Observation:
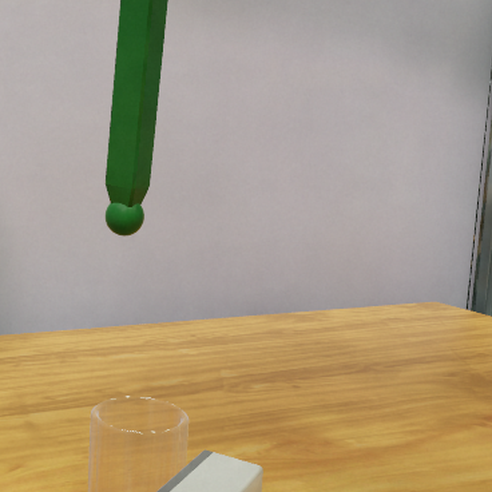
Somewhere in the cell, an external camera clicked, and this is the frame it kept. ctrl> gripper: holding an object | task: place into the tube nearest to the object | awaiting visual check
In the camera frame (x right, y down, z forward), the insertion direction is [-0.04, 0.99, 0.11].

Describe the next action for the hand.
Swing the object's top 3° to the left and 6° away from the viewer, pivoting on its lower end. Shift the object 3.1 mm to the right and 5.5 mm away from the viewer. Then slide it straight in.
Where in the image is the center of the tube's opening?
(139, 413)
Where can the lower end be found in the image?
(122, 235)
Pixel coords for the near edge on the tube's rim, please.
(139, 430)
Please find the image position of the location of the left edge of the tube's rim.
(98, 410)
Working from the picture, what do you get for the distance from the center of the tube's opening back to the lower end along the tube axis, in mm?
23.6 mm
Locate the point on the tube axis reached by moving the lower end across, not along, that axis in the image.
(148, 231)
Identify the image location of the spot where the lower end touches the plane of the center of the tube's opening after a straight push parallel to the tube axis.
(113, 428)
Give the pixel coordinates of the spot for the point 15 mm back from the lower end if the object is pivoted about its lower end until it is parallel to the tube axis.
(128, 105)
